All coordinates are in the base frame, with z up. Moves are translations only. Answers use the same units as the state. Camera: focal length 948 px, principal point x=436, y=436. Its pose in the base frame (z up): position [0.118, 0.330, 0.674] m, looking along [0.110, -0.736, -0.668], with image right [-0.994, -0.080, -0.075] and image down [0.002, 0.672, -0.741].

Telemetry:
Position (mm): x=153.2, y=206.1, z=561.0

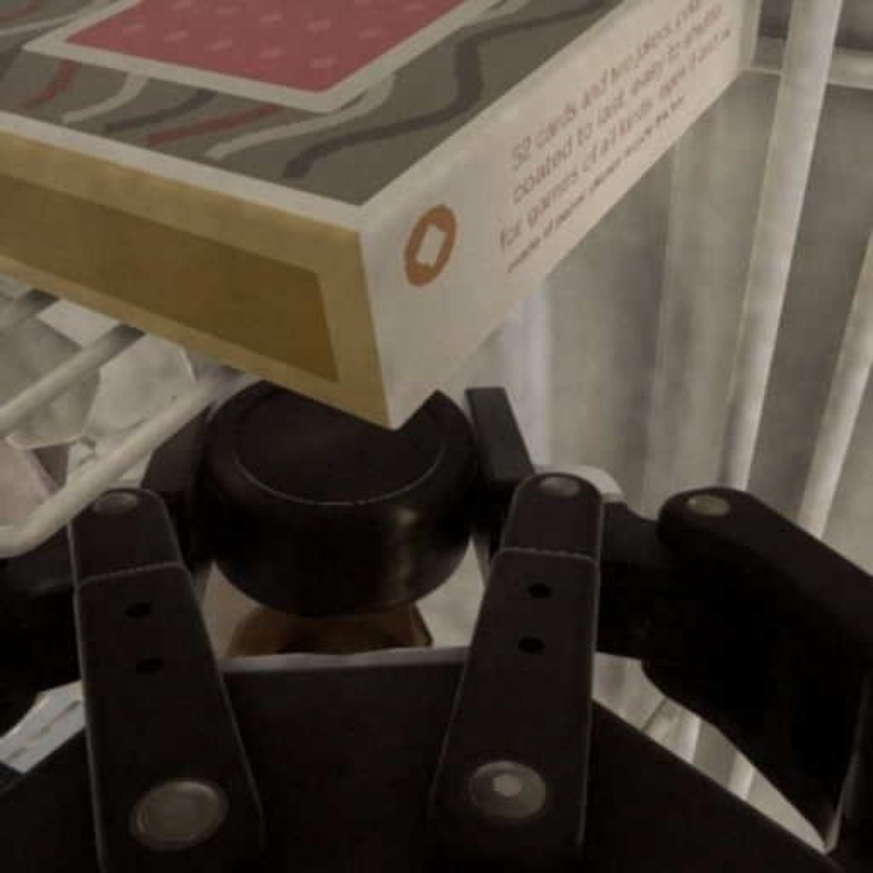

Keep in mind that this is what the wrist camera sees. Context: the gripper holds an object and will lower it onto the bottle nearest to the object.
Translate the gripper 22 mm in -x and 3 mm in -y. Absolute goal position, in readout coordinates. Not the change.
x=131.2, y=203.1, z=561.0

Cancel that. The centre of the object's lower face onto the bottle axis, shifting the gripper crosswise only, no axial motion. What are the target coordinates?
x=158.2, y=214.3, z=561.0
